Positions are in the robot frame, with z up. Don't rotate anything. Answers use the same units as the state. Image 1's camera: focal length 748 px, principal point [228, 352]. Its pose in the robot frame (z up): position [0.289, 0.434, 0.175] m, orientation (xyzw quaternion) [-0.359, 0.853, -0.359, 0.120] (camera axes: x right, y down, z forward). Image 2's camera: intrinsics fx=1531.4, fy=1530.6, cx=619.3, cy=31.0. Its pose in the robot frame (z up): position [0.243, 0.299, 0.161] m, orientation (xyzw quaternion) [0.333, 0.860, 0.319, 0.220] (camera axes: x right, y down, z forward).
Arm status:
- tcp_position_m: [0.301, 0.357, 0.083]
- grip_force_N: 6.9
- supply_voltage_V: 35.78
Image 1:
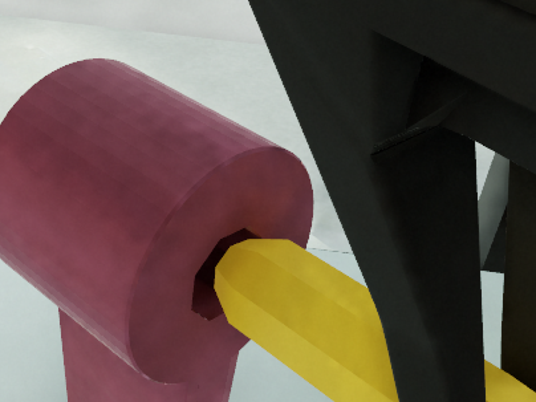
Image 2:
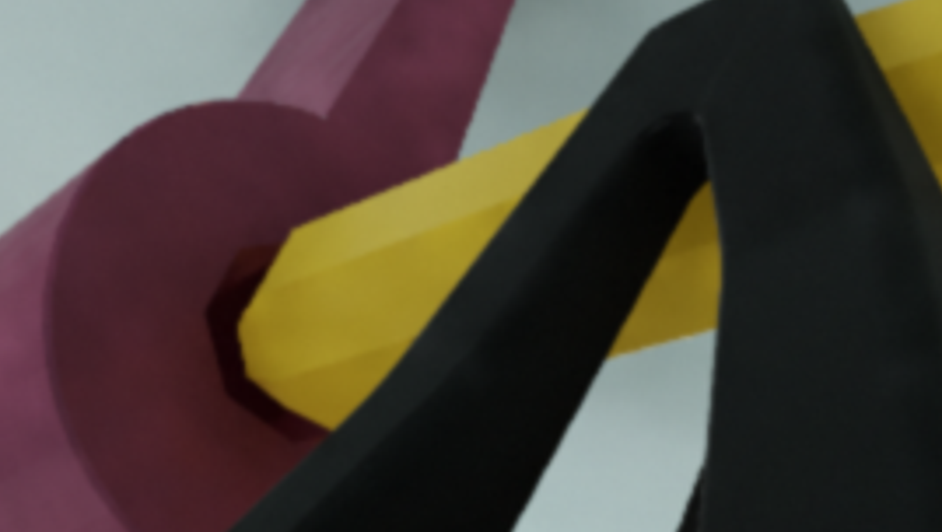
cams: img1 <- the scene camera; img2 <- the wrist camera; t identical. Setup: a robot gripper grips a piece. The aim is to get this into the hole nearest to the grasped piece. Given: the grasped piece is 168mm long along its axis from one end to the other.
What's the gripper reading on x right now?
0.301
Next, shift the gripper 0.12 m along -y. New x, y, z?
[0.301, 0.237, 0.083]
